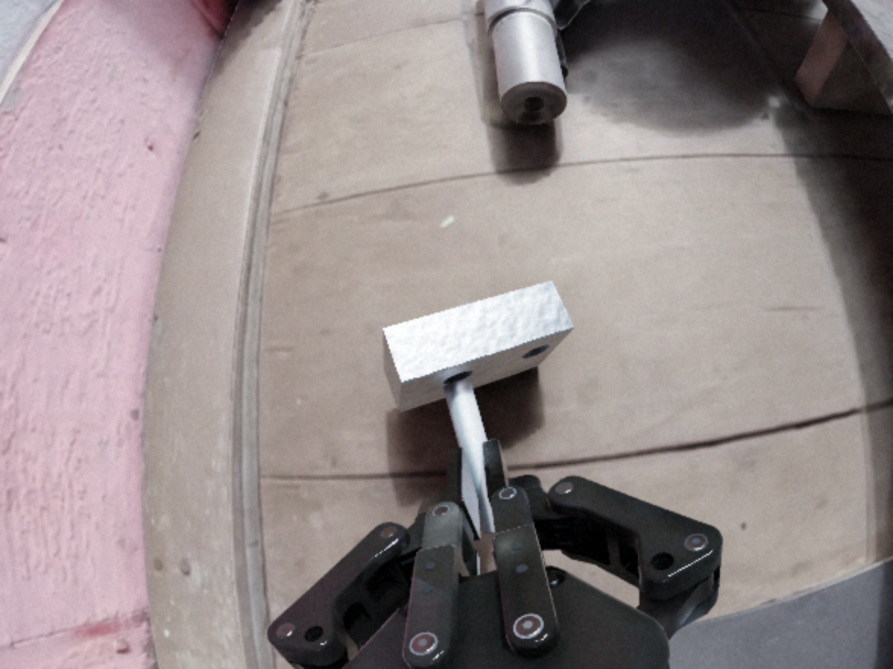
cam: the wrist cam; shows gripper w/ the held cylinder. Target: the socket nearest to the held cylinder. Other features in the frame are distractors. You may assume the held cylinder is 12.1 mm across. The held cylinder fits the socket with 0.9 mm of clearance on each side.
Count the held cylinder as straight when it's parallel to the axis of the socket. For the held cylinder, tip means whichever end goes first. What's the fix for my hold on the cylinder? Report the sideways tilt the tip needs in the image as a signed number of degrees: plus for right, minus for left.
-5.7°
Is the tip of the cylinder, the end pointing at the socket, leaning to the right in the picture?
Yes
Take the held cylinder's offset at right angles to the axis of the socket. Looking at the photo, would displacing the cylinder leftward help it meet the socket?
No
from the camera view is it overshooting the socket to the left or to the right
to the left
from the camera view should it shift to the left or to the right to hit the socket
to the right
